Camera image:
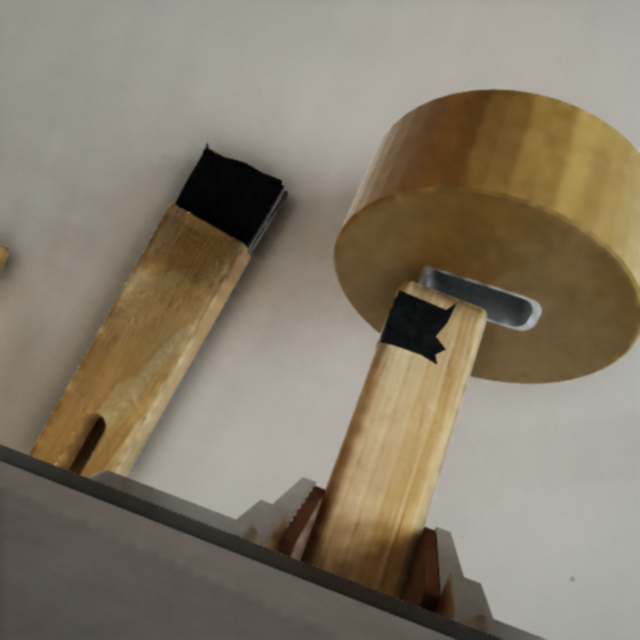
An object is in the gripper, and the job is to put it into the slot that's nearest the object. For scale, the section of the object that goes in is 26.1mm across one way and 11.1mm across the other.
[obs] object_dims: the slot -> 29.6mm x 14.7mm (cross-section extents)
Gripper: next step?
Tilt the object's back end 6° toward the viewer, pivoting on its leading end. Roll it 7° anticlockwise, as seen from its back end. Shift the object 9.1 mm to the right. Then guide it straight in.
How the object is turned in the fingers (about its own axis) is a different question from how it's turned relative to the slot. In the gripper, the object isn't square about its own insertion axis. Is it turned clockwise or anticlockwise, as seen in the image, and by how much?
clockwise, 6°
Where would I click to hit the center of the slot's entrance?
(477, 300)
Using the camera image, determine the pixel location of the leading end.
(443, 300)
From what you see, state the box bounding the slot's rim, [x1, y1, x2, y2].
[424, 269, 532, 326]
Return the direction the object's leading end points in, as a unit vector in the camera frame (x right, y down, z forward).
[0.34, -0.85, 0.40]
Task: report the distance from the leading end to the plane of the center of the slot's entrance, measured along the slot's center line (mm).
2.4 mm
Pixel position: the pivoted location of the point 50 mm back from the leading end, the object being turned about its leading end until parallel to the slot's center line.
(390, 458)
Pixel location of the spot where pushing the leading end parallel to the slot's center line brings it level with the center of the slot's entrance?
(445, 293)
